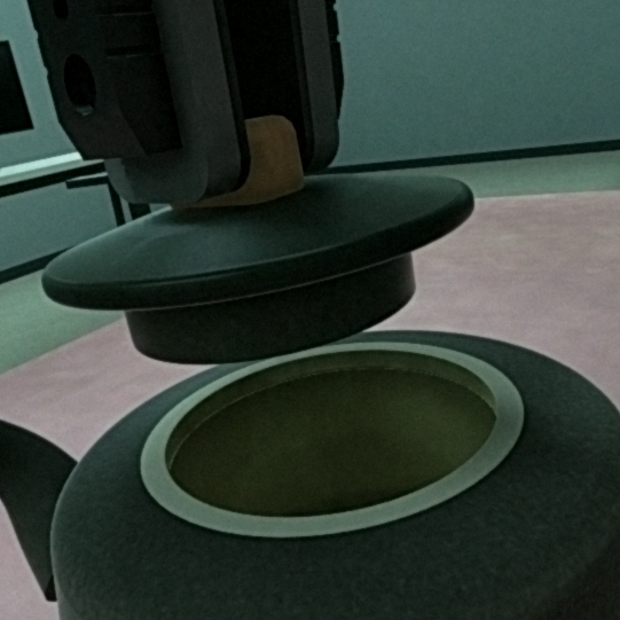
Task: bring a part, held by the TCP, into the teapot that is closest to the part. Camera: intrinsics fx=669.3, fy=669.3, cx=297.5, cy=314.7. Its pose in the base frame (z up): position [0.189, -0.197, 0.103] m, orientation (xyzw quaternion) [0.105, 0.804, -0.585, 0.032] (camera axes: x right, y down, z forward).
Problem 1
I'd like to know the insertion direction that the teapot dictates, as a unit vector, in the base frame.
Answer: [0.00, 0.00, -1.00]
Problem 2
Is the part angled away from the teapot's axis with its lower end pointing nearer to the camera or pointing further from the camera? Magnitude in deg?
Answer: 1° nearer
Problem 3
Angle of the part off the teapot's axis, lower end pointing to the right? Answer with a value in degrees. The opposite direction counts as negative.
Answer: 1
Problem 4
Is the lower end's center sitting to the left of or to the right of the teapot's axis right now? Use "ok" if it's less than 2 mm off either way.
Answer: left
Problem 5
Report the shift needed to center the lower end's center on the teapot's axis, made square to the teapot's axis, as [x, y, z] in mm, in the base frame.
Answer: [-4.7, 1.9, 0.0]
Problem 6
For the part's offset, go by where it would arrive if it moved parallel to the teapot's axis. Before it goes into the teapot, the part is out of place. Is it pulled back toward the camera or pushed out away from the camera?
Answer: Pushed out
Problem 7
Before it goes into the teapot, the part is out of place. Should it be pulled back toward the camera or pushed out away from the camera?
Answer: Pulled back
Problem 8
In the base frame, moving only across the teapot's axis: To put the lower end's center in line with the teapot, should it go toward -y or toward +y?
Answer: +y
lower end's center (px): (274, 307)
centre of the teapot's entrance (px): (326, 414)
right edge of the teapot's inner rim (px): (488, 383)
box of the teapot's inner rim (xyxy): [163, 349, 497, 515]
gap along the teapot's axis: 0.0181 m
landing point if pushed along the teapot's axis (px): (295, 415)
